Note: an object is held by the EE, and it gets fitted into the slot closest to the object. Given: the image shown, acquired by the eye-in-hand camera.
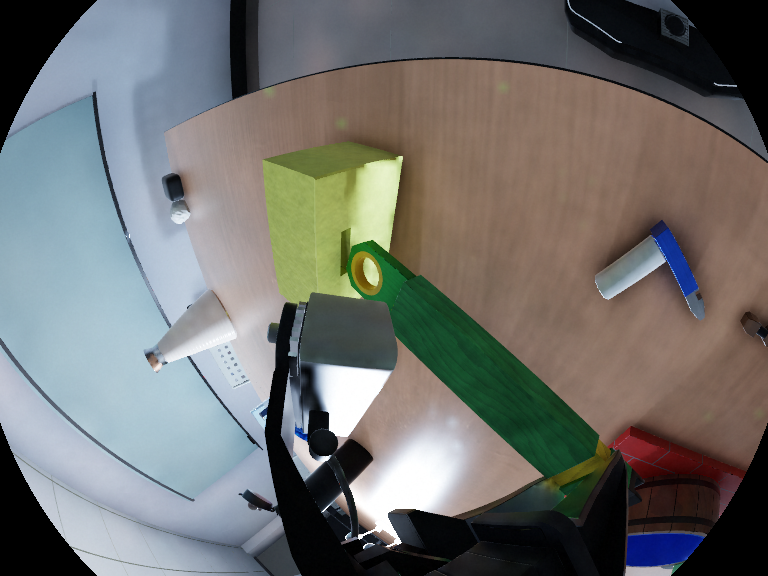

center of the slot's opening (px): (345, 252)
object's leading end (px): (352, 256)
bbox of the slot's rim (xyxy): [340, 227, 350, 276]
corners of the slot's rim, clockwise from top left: (341, 231), (350, 227), (348, 271), (340, 276)
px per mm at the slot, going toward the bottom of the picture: 1.9
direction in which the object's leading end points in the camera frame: [-0.67, -0.62, 0.42]
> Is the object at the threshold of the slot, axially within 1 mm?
no
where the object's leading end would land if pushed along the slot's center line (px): (343, 250)
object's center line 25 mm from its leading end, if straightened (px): (391, 278)
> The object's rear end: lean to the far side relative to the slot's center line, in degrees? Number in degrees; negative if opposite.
-1
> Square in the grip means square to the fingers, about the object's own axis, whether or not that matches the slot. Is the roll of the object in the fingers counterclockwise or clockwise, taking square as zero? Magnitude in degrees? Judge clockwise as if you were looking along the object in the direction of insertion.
7 deg clockwise
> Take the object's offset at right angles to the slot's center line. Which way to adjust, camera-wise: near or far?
Far.
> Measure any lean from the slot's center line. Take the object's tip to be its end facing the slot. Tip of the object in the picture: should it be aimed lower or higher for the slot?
lower
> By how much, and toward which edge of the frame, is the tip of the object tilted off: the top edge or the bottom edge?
10° toward the top edge
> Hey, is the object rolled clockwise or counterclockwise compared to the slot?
clockwise
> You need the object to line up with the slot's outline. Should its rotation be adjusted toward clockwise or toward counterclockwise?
It should be adjusted toward counterclockwise.
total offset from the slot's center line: 3.1 mm
